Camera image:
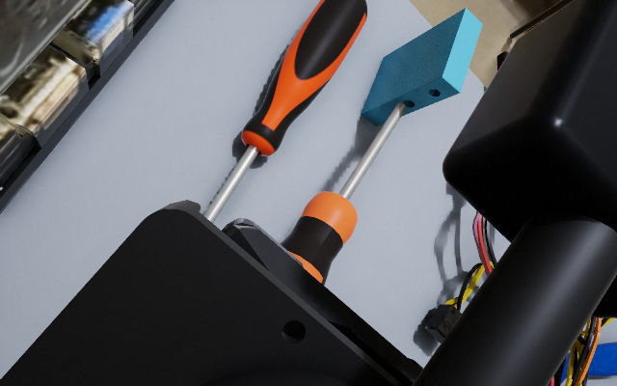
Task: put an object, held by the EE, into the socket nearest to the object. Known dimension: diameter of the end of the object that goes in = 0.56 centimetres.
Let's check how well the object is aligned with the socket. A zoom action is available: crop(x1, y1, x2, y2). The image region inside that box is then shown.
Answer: crop(350, 80, 450, 180)
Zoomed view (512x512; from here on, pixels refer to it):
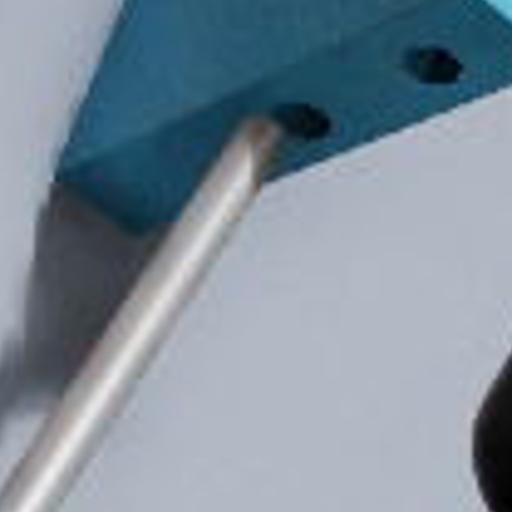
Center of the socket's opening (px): (301, 121)
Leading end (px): (263, 136)
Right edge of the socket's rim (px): (330, 131)
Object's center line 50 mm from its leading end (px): (63, 449)
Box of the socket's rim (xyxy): [271, 101, 331, 140]
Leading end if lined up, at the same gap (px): (292, 143)
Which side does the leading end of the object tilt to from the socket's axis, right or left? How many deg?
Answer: Right, 9 degrees
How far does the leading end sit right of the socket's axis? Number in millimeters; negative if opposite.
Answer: -3.2
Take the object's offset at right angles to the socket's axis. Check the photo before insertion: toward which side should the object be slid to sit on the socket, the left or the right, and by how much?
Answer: The right, 3.2 mm
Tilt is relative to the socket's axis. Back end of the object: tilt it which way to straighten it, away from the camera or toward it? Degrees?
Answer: Away from the camera, 14°
